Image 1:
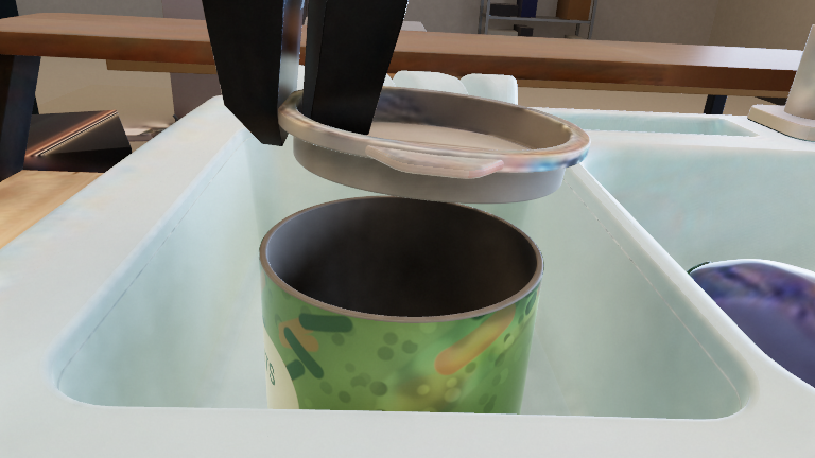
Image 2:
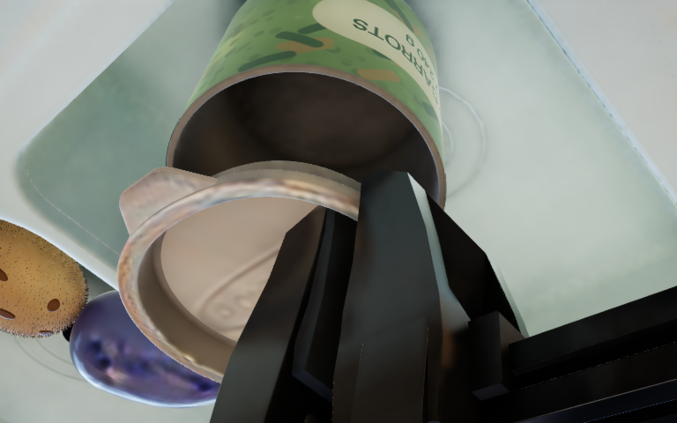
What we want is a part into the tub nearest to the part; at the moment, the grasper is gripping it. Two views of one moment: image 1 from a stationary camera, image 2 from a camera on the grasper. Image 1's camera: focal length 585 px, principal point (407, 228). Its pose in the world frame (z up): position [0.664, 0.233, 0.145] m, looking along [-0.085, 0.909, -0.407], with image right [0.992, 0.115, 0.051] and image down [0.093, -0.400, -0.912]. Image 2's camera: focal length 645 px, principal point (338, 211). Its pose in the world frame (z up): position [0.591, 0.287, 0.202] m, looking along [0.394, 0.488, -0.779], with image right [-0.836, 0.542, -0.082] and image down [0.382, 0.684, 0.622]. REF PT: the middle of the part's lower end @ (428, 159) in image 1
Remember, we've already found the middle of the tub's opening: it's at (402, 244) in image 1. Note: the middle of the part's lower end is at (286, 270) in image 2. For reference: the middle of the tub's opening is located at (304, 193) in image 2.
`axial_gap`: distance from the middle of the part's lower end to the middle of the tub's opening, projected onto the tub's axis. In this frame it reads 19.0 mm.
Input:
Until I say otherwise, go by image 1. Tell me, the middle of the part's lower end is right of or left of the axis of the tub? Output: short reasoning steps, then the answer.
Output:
Leading end at (428, 159), tub at (402, 244)
Gap along the axis ≈ 19.0 mm
Pushed straight in, it lands at (422, 239)
Its miss has a component of 20.1 px right
Scale that way ≈ 4.43 px/mm
Offset = 20.1 / 4.43 = 4.5 mm
Answer: Right
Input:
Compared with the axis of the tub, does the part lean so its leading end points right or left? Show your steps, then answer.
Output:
Leading end at (428, 159)
10 mm back along its center line: (434, 113)
If it were straight, that would be at (431, 113)
The difference has a component of 2.7 px right
At about 4.8 px/mm, that's 2.7 / 4.8 = 0.6 mm
Its tail end leans asin(0.6 / 10) = 3° that way, so its leading end points left
Answer: Left
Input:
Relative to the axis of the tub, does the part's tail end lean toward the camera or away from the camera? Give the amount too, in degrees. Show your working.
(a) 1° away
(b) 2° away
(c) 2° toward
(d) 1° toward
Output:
If it were straight, the part would be seen about 73° from end-on
It's seen about 75° from end-on
Its tail end leans 75 - 73 = 2° away from the camera, so its leading end points toward the camera
Answer: b
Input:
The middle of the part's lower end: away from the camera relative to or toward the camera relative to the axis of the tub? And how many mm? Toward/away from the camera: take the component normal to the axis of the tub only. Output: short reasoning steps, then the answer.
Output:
Image 1: leading end at (428, 159), tub at (402, 244)
Image 2: leading end at (286, 270), tub at (304, 193)
Let g be the gap along the axis, d the offset away from image 1's camera, and s the offset to the right in image 1
s ≈ 4.5 mm
In image 1 it looks 18.5 mm out along the axis: 0.9 g + 0.43 d - 0.01 s = 18.5
In image 2 it looks -0.5 mm across the axis (right is positive): 0.75 d - 0.66 s = -0.5
Solving: g = 19.0 mm, d = 3.3 mm
Answer: Away, 3.3 mm
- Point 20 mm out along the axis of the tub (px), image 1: (406, 158)
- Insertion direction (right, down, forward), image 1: [-0.05, 0.91, 0.41]
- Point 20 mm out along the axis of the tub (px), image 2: (292, 254)
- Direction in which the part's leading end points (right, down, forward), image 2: [0.11, -0.66, 0.74]
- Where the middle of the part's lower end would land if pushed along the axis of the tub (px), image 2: (298, 212)
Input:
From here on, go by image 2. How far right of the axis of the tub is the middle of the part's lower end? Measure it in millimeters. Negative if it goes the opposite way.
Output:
-0.5
